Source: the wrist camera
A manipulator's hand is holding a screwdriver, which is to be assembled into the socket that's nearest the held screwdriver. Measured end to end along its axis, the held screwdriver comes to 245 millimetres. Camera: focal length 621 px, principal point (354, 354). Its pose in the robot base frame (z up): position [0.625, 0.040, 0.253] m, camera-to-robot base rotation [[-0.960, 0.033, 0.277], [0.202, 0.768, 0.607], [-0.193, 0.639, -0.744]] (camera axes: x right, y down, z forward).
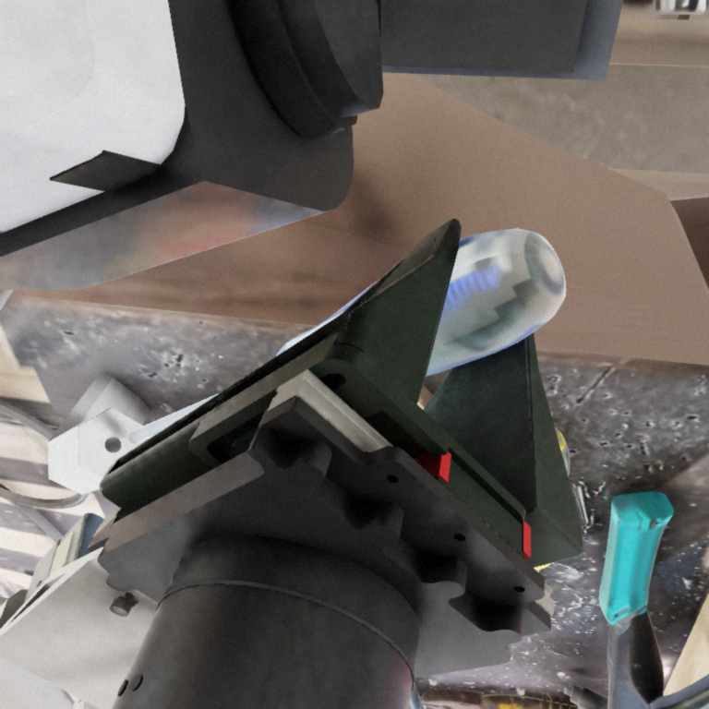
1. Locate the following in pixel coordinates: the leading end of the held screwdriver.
(133, 437)
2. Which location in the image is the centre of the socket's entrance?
(113, 444)
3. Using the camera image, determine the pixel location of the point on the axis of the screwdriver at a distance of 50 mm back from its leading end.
(180, 417)
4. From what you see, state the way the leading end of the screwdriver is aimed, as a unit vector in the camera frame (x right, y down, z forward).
[-0.68, 0.28, 0.67]
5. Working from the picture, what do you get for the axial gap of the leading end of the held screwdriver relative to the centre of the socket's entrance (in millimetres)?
6 mm
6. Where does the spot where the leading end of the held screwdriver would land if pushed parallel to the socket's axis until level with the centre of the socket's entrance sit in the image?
(128, 439)
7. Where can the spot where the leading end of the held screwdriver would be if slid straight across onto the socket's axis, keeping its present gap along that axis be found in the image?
(118, 442)
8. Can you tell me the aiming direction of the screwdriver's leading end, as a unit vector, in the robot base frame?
[0.85, 0.49, -0.19]
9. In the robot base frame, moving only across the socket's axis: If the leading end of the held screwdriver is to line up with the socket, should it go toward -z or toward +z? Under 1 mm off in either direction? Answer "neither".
+z
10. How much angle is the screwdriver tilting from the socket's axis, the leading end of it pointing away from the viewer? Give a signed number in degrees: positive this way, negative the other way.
0
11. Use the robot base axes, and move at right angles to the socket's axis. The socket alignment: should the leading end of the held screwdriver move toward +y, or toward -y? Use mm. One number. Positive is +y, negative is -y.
-4
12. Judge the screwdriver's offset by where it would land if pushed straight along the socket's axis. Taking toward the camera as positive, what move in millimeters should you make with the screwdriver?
9 mm
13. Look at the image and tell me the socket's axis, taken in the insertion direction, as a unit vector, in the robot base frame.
[0.85, 0.49, -0.20]
